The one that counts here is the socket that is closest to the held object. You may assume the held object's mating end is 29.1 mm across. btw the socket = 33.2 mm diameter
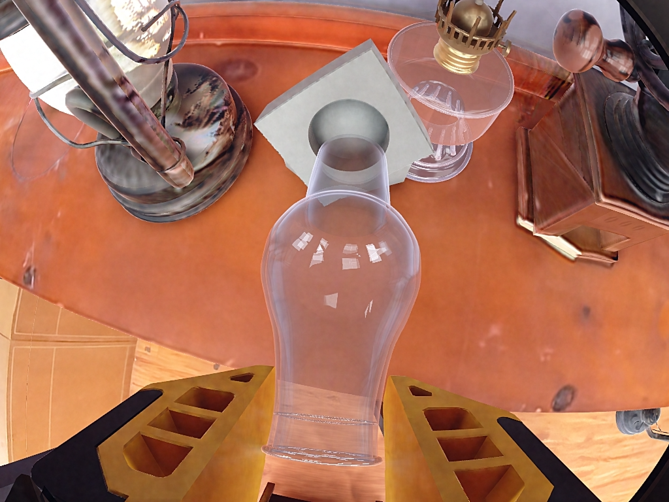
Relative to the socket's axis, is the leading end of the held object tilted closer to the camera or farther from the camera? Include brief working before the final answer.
If it were straight, the held object would be seen about 29° from end-on
It's seen about 43° from end-on
Its back end leans 43 - 29 = 14° farther from the camera, so its leading end points closer to the camera
Final answer: Closer
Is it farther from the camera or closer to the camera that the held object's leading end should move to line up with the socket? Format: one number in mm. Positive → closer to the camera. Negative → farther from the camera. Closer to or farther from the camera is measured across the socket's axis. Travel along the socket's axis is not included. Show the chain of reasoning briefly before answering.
Leading end at x=351, y=160, socket at x=348, y=137
Gap along the axis ≈ 7.4 mm
Pushed straight in, it lands at x=352, y=152
Its miss has a component of 14.5 px farther from the camera
Scale that way ≈ 2.14 px/mm
Offset = 14.5 / 2.14 = 6.8 mm
Final answer: 6.8
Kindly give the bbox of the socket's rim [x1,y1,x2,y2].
[308, 98, 389, 171]
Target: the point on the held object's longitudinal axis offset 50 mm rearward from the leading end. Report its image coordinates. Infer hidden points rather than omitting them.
x=341, y=272
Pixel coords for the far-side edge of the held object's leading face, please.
x=349, y=183
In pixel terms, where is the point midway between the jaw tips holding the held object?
x=329, y=384
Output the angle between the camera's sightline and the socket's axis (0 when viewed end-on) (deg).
25 deg
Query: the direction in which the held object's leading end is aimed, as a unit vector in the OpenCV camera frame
[0.09, -0.85, 0.52]
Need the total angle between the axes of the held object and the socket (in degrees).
14 deg
